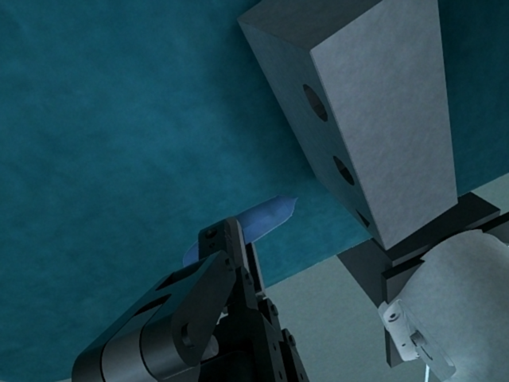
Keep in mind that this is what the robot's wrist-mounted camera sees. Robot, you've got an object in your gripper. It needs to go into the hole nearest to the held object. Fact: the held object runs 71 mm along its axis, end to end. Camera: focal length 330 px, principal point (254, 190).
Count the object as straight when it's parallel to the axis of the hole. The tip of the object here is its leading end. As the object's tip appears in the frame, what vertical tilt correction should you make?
Tip tilted up
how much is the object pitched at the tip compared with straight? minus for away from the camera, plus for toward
-3°
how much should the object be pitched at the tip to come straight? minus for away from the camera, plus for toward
+3°
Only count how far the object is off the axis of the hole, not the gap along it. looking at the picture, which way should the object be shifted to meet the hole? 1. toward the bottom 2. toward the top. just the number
1
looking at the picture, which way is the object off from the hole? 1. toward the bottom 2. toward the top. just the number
2
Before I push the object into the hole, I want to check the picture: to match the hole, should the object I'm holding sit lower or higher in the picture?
lower
